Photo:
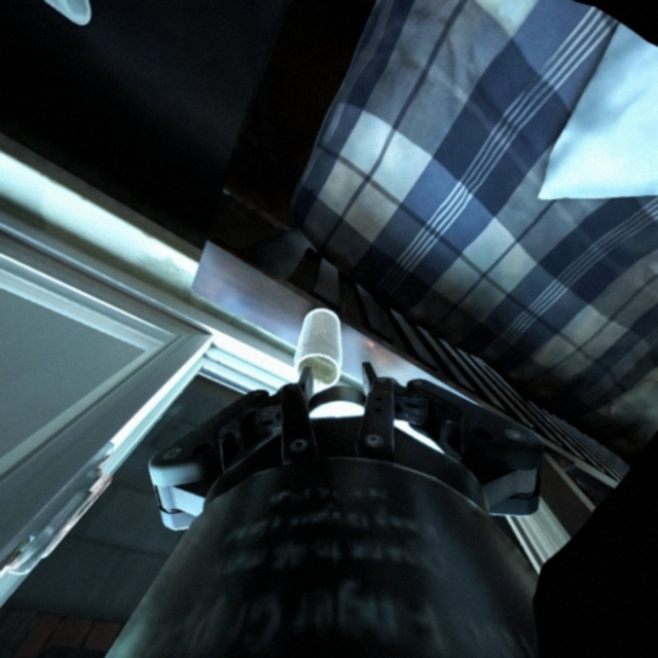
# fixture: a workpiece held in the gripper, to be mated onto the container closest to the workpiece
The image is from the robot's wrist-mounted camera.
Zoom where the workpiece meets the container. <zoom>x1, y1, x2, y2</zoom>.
<zoom>270, 320, 410, 460</zoom>
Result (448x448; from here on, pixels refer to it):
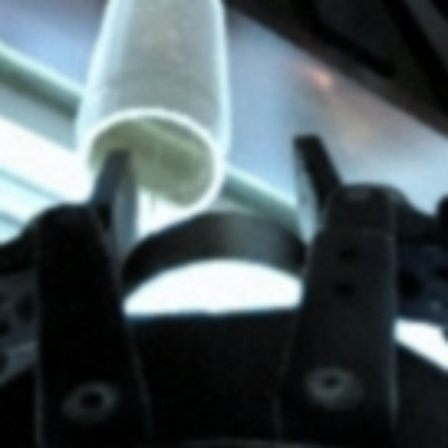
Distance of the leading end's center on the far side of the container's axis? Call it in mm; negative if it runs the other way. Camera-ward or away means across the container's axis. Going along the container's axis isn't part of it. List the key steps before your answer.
Leading end at (220, 289), container at (150, 169)
Gap along the axis ≈ 34.9 mm
Pushed straight on, it lands at (217, 178)
Its miss has a component of 8.0 px away from the camera
Scale that way ≈ 2.98 px/mm
Offset = 8.0 / 2.98 = 2.7 mm
Answer: +2.7
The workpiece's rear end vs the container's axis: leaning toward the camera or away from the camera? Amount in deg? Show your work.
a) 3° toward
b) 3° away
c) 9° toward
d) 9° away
Leading end at (220, 289)
10 mm back along its center line: (222, 329)
If it were straight, that would be at (222, 330)
The difference has a component of 1.6 px toward the camera
At about 3.28 px/mm, that's 1.6 / 3.28 = 0.5 mm
Its rear end leans asin(0.5 / 10) = 3° that way, so its leading end points away from the camera
Answer: a
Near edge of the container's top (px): (150, 107)
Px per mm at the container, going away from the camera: 3.0
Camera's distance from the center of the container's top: 17.6 cm
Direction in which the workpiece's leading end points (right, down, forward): [0.01, -0.44, 0.90]
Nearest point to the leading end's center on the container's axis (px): (139, 278)
